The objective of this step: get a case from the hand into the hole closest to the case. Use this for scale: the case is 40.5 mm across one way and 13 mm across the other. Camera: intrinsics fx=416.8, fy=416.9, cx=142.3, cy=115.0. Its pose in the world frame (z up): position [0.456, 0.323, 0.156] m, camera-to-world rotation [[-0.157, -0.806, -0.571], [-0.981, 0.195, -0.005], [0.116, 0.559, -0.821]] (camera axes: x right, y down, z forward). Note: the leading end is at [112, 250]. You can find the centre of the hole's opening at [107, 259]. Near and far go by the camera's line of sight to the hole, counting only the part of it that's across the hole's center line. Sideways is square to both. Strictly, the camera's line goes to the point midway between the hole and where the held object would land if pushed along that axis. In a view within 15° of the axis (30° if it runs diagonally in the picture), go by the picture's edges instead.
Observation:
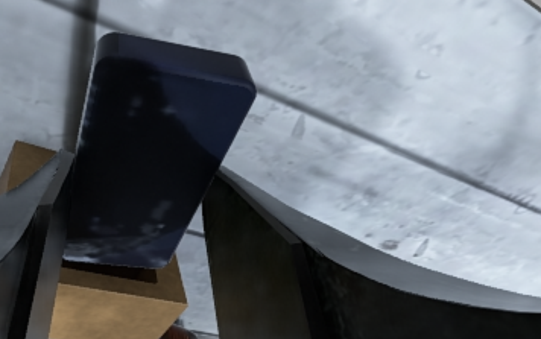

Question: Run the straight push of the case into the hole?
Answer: No. Swing the case's back end 8° to the right and 13° further from the camera, pivoting on its leading end. Twist it 4° anticlockwise, as seen from its back end. Then push it straight in.
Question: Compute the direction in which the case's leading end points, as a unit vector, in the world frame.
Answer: [-0.92, 0.37, -0.12]
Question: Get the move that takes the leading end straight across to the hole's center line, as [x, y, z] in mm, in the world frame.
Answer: [0.0, 0.1, 0.5]
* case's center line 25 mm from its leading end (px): [126, 209]
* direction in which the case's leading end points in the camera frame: [-0.24, 0.75, 0.62]
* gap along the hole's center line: 5 mm
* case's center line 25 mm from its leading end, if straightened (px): [142, 205]
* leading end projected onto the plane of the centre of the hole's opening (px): [107, 258]
